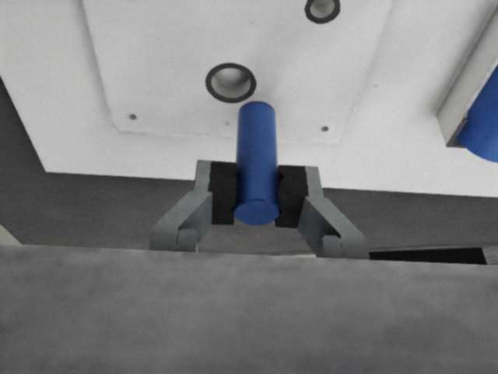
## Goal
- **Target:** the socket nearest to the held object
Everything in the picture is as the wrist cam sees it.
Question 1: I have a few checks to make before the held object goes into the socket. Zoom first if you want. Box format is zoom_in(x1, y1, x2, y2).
zoom_in(130, 30, 370, 270)
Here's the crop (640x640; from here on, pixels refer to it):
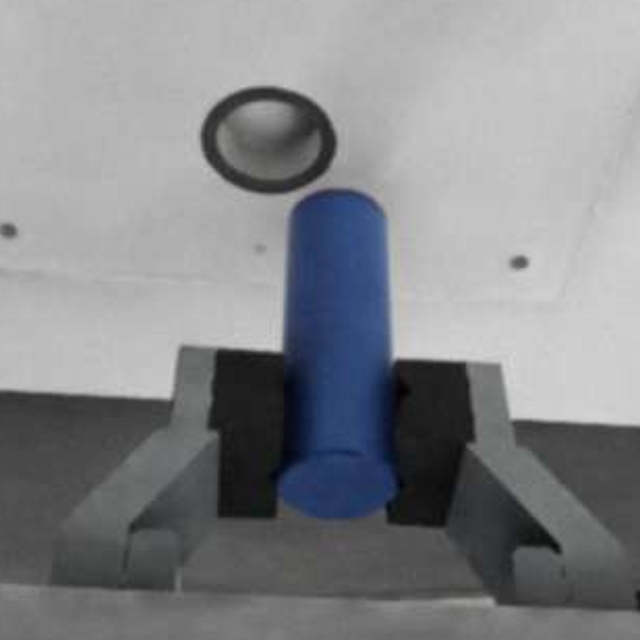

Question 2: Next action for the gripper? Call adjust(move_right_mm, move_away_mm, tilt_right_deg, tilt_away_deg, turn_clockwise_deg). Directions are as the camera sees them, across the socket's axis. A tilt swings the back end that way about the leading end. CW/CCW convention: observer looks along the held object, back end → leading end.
adjust(-11.3, -5.5, 0, 1, 0)

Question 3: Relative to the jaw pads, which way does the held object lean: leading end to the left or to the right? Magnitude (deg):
0 deg
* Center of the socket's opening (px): x=269, y=143
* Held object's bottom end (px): x=337, y=224
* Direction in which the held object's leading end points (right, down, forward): [0.01, -0.79, 0.62]

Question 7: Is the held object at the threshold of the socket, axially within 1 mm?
No
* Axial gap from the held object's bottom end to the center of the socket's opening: 12 mm
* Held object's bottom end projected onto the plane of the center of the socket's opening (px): x=337, y=172
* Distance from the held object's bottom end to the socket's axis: 13 mm
